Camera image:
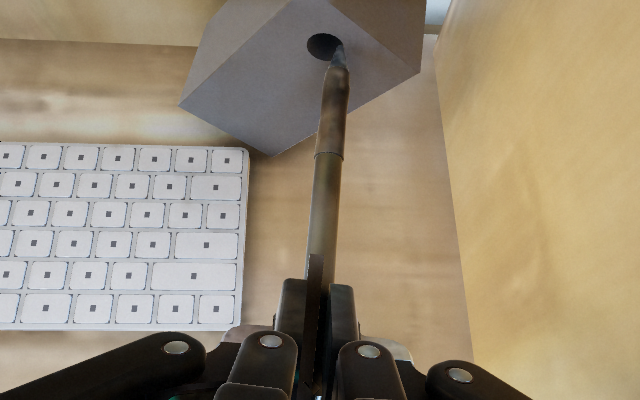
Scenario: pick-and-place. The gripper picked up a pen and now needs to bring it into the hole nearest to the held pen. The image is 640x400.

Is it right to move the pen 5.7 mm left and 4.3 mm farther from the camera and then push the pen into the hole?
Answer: No. Swing the pen's rear end 4 degrees left and 2 degrees closer to the camera, pivoting on its leading end. Then make that move, and push it straight in.
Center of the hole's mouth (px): (325, 47)
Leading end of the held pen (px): (340, 46)
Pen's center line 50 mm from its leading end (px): (330, 159)
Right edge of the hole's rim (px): (344, 51)
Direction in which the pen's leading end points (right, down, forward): [0.09, -0.91, 0.41]
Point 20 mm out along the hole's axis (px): (317, 87)
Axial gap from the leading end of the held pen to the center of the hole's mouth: 2.0 mm
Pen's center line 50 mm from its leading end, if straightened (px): (320, 155)
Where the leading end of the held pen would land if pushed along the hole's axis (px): (341, 42)
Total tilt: 5 degrees
